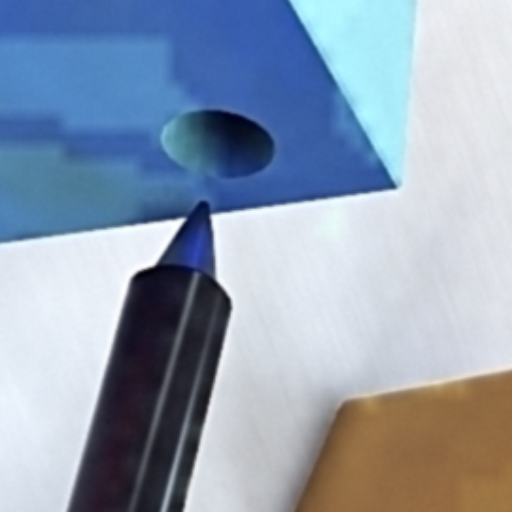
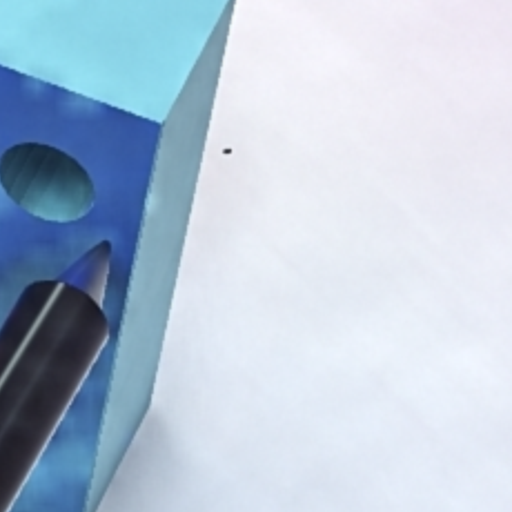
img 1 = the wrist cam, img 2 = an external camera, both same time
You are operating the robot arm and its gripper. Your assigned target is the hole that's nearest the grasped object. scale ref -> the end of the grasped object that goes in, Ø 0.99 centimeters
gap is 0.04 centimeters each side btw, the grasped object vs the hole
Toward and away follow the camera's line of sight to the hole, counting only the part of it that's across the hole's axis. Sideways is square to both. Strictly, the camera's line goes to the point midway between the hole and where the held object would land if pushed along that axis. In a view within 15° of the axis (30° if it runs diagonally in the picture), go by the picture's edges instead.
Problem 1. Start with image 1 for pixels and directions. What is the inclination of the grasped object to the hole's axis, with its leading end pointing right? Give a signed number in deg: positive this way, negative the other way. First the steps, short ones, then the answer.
Leading end at [204, 203]
30 mm back along its center line: [132, 480]
If it were straight, that would be at [161, 486]
The difference has a component of 29.4 px left
At about 11.41 px/mm, that's 29.4 / 11.41 = 2.6 mm
Its tail end leans asin(2.6 / 30) = 5° that way, so its leading end points right
So: 5
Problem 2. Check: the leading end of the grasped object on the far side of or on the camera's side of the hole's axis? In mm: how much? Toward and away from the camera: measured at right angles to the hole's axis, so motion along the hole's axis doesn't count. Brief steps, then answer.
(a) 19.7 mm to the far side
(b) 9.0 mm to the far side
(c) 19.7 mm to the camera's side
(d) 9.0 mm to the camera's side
Image 1: leading end at [204, 203], hole at [218, 144]
Image 2: leading end at [106, 243], hole at [46, 182]
Let g be the gap along the axis, d the offset away from image 1's camera, and s the offset to the right in image 1
s ≈ -0.5 mm
In image 1 it looks 5.8 mm out along the axis: 0.82 g + 0.58 d = 5.8
In image 2 it looks 8.5 mm across the axis (right is positive): 0.96 d + 0.27 s = 8.5
Solving: g = 0.7 mm, d = 9.0 mm
So: b
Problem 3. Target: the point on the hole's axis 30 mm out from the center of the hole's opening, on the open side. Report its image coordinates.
[175, 433]
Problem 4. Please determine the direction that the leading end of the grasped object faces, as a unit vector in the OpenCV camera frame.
[0.20, -0.80, 0.57]
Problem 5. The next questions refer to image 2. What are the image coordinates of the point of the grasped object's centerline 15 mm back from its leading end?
[47, 345]
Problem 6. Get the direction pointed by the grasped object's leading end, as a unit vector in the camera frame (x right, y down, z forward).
[0.40, -0.70, 0.60]
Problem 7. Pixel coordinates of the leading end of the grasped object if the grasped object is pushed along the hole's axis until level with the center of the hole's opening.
[109, 238]
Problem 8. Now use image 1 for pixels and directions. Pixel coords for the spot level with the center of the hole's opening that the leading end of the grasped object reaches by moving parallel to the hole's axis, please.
[205, 197]
